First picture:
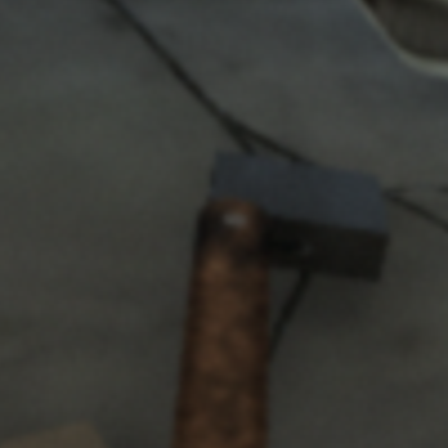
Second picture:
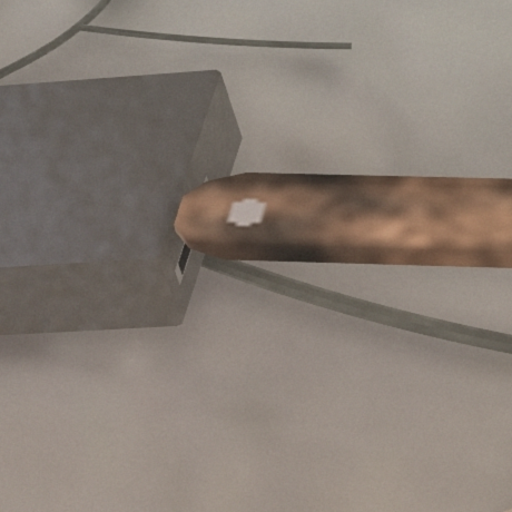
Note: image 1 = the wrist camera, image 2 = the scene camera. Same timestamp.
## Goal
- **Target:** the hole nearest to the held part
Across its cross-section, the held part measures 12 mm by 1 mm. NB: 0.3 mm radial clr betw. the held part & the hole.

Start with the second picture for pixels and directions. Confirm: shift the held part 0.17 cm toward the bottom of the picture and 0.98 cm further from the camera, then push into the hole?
Not yet. Swing the held part's rear end 5° toward the top of the picture and 4° nearer to the camera, pivoting on its leading end. Twist it 3° clockwise, as seen from its rear end. Then make that move, and push it straight in.
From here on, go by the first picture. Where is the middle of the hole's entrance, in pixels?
x=266, y=243
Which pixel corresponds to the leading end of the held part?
x=236, y=201
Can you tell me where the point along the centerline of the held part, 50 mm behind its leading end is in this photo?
x=223, y=374
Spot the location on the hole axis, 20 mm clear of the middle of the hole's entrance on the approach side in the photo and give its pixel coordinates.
x=267, y=294
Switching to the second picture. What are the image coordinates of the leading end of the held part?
x=179, y=214
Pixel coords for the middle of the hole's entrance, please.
x=193, y=229
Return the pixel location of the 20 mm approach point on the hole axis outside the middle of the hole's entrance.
x=374, y=218
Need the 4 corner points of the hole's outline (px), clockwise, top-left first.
x=204, y=184, x=208, y=196, x=182, y=275, x=178, y=263
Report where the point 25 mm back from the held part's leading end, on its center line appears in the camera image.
x=417, y=220
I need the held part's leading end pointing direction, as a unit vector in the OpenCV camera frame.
[-0.98, -0.04, 0.21]
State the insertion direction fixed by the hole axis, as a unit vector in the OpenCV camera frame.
[-0.96, 0.04, 0.28]
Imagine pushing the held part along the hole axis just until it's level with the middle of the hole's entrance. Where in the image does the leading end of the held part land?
x=160, y=215
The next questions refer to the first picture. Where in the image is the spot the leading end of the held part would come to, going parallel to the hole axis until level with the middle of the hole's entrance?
x=236, y=197
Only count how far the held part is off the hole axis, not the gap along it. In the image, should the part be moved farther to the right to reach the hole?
Yes
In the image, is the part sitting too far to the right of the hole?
No
